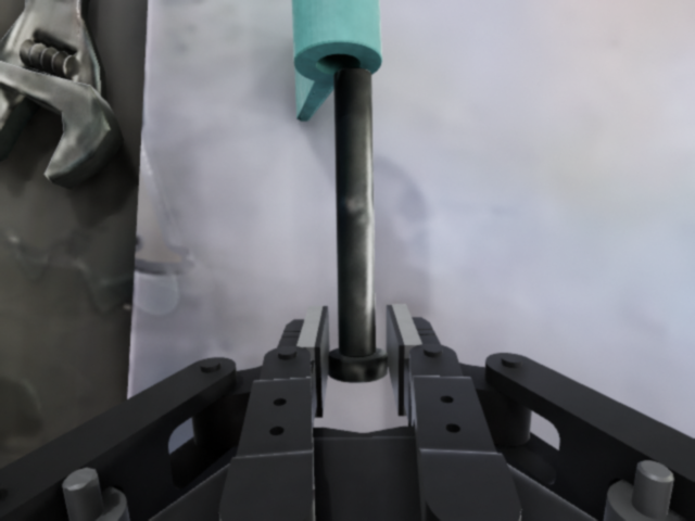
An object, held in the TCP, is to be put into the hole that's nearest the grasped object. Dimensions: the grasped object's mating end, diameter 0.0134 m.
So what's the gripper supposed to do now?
Swing the object's tail end 4.4° toward the viewer, pivoting on its leading end. Shift the object 4.8 mm to the left and 3.9 mm toward the viewer. Then guide it straight in.
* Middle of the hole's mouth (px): [338, 64]
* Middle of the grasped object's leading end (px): [352, 74]
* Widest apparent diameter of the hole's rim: 44 px
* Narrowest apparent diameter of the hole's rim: 21 px
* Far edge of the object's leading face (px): [352, 80]
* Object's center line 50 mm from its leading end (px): [355, 218]
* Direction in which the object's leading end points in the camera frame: [-0.02, -1.00, -0.05]
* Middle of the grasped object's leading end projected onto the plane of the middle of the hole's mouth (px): [352, 69]
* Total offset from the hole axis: 6.2 mm
